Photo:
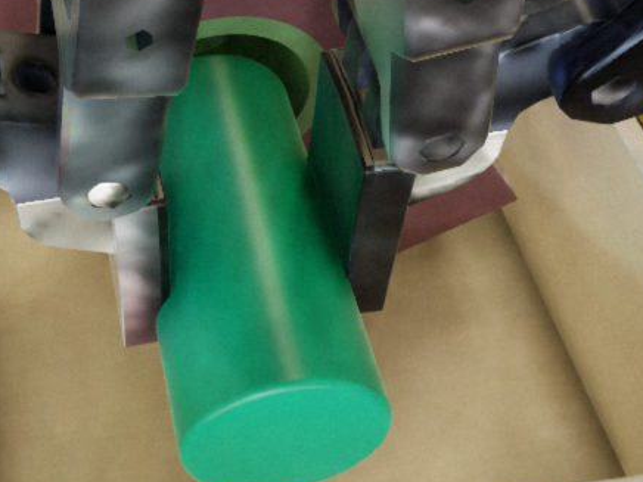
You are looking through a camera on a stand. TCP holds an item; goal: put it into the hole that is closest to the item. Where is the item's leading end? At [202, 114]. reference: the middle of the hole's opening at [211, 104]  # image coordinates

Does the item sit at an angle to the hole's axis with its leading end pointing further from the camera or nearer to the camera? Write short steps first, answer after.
If it were straight, the item would be seen about 51° from end-on
It's seen about 48° from end-on
Its back end leans 51 - 48 = 3° nearer to the camera, so its leading end points further from the camera
Final answer: Further
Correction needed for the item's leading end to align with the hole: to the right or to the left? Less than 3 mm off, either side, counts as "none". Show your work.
Leading end at [202, 114], hole at [211, 104]
Gap along the axis ≈ 1.6 mm
Pushed straight in, it lands at [200, 107]
Its miss has a component of 11.1 px to the left
Scale that way ≈ 5.92 px/mm
Offset = 11.1 / 5.92 = 1.9 mm
Final answer: none
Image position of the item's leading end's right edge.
[286, 91]
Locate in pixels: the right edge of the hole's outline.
[309, 78]
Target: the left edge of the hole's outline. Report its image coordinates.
[115, 130]
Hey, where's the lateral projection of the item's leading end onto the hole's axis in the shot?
[213, 111]
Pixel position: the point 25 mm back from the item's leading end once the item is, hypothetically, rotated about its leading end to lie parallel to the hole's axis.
[235, 235]
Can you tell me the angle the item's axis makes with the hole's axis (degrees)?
4
